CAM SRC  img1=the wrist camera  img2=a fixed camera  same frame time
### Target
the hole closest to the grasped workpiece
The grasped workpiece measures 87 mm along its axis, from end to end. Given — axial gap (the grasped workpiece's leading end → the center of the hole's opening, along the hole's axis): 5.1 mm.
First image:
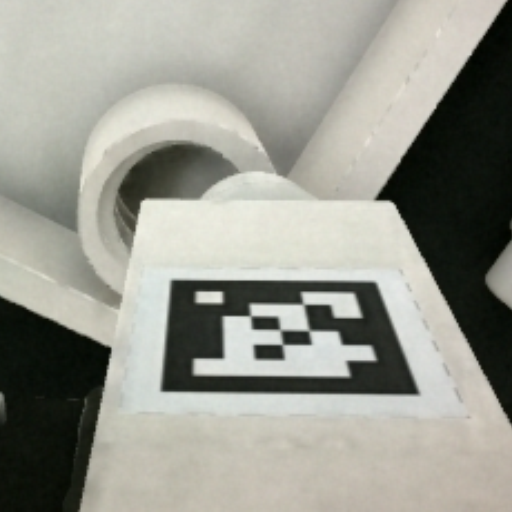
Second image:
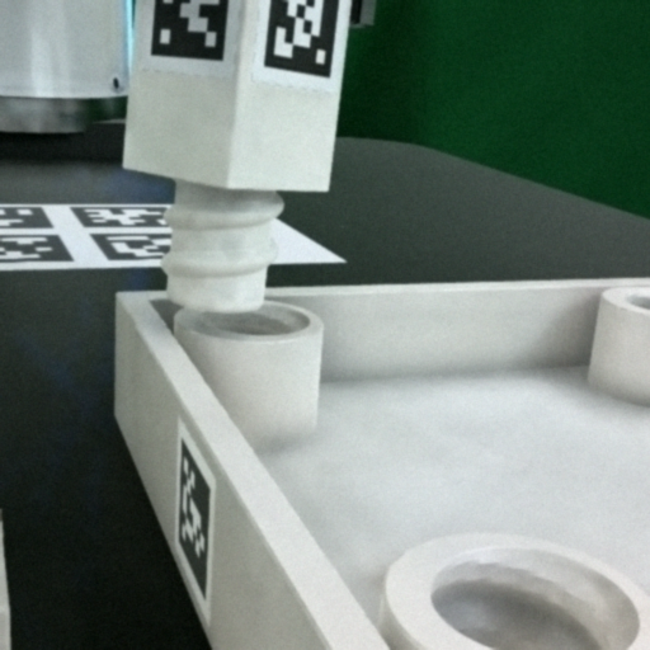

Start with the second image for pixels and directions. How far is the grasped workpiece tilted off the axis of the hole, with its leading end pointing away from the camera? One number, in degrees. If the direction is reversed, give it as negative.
-5
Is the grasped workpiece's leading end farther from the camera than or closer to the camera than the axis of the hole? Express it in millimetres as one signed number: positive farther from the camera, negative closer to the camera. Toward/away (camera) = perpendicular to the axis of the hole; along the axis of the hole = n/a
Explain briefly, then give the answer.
The second image: leading end at (214, 303), hole at (255, 318)
The first image: leading end at (254, 232), hole at (176, 214)
Let g be the gap along the axis, d the offset away from the second image's camera, and s the offset to the right in the second image
s ≈ -8.8 mm
In the second image it looks 2.8 mm out along the axis: 0.96 g + 0.29 d + 0.01 s = 2.8
In the first image it looks 11.0 mm across the axis (right is positive): -0.83 d - 0.56 s = 11.0
Solving: g = 5.2 mm, d = -7.3 mm
So: -7.3
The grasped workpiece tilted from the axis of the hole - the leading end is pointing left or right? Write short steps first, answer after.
Leading end at (214, 303)
50 mm back along its center line: (238, 57)
If it were straight, that would be at (224, 55)
The difference has a component of 14.2 px right
At about 5.14 px/mm, that's 14.2 / 5.14 = 2.8 mm
Its back end leans asin(2.8 / 50) = 3° that way, so its leading end points left
So: left
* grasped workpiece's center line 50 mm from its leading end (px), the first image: (277, 427)
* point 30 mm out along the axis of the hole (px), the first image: (192, 299)
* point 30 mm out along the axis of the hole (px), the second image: (262, 181)
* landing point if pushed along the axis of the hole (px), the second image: (213, 327)
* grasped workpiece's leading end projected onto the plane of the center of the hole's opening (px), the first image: (249, 220)
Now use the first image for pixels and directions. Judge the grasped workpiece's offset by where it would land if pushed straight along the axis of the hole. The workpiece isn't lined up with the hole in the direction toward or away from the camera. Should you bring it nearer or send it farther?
Nearer
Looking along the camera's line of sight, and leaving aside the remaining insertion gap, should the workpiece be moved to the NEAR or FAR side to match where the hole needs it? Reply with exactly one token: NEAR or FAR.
NEAR
